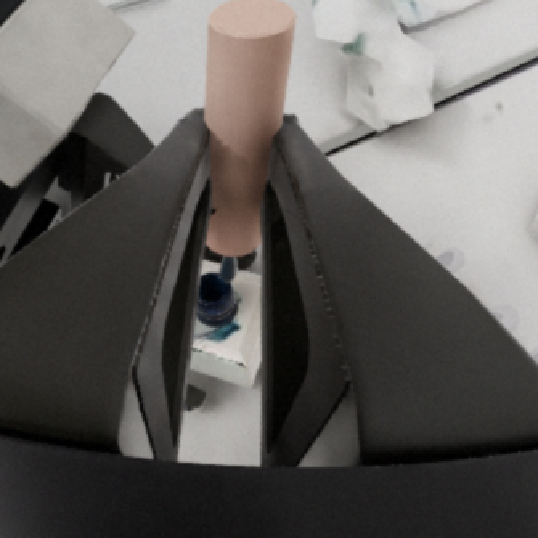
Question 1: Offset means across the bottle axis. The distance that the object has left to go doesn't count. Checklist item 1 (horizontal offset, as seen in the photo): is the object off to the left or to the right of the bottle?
Right

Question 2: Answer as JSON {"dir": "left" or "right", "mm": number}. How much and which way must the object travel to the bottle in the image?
{"dir": "left", "mm": 5.1}

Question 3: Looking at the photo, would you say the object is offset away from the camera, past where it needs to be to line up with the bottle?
Yes

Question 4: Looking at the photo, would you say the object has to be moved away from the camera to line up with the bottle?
No

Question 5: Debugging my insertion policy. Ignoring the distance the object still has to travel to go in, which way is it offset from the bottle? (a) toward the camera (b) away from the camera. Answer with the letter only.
b

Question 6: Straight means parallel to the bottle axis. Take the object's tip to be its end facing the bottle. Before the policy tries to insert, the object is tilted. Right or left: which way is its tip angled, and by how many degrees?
Left, 8 degrees

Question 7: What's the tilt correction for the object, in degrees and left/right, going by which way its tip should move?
8° right

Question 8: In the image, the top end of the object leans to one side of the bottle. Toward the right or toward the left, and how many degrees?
Toward the right, 8°
